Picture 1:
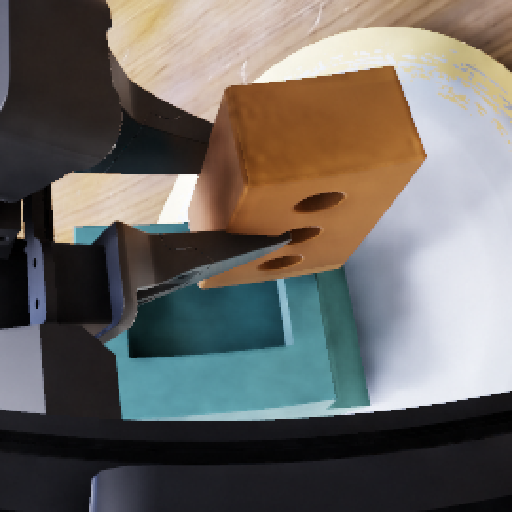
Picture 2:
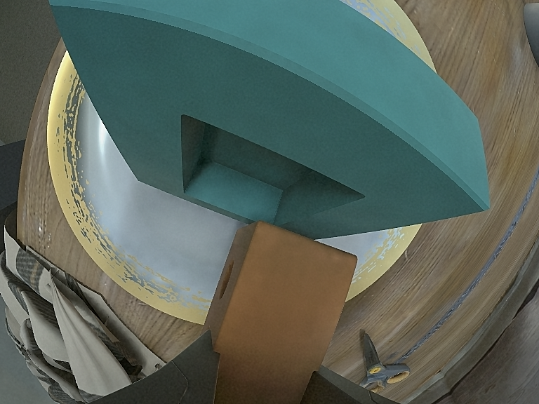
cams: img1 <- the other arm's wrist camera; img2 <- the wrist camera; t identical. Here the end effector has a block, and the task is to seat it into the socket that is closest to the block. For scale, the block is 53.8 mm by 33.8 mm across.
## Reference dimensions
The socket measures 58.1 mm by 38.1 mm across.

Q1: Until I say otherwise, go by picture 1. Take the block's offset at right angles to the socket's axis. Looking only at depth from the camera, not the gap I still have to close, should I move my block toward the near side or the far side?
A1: Toward the near side.

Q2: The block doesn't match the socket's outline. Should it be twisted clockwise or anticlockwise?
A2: clockwise

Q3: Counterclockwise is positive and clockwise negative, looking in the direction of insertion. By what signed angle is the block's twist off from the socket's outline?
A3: +4°

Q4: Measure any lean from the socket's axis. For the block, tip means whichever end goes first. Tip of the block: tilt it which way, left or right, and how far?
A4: 4° to the right

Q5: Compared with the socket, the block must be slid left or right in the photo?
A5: Left
